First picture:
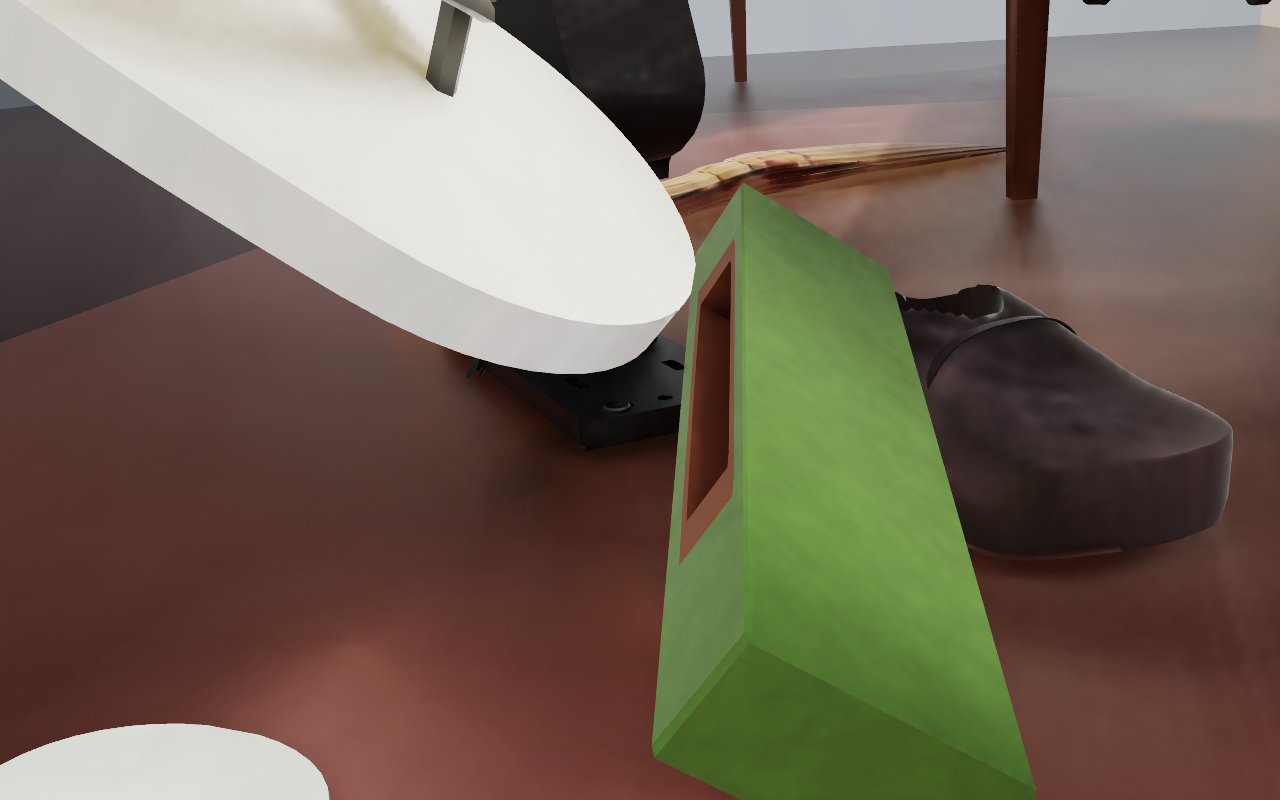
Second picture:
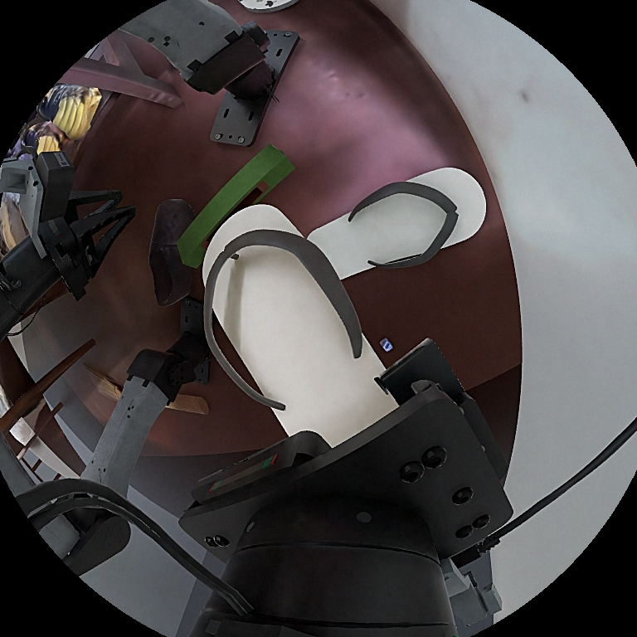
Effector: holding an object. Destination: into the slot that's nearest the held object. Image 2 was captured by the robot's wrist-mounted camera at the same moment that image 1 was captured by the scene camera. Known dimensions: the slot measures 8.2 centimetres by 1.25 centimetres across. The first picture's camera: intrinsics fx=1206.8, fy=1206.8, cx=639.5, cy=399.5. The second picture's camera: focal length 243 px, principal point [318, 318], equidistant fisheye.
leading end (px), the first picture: [676, 297]
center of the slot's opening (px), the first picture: [711, 371]
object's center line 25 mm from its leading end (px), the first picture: [562, 223]
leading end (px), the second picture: [228, 224]
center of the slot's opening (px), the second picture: [233, 216]
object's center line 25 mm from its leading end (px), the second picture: [235, 237]
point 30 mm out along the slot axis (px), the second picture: [242, 231]
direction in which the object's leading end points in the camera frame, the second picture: [-0.53, -0.75, 0.40]
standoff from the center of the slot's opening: 11.4 mm
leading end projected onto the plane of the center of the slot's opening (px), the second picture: [224, 219]
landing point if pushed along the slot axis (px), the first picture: [729, 327]
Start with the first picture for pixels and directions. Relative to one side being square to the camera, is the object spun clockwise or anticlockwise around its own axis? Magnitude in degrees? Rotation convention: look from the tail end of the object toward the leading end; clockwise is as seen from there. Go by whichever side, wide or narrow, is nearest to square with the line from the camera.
25° clockwise
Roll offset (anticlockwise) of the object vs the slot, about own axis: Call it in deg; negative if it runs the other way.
-4
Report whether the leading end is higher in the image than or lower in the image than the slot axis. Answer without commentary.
higher
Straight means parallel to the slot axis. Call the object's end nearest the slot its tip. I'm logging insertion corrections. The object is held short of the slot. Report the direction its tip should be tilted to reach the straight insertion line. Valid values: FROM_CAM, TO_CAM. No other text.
TO_CAM
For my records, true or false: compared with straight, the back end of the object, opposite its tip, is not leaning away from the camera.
True
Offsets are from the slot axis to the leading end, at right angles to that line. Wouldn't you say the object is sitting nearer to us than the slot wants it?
No
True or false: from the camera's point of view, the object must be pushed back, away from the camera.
False
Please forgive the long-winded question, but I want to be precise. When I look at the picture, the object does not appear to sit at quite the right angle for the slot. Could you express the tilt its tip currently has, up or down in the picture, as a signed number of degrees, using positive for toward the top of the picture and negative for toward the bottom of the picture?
-3°
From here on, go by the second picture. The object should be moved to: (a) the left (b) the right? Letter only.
b
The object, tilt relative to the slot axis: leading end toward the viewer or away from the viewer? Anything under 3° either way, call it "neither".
away
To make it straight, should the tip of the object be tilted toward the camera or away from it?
The tip should be tilted 5° toward the camera.
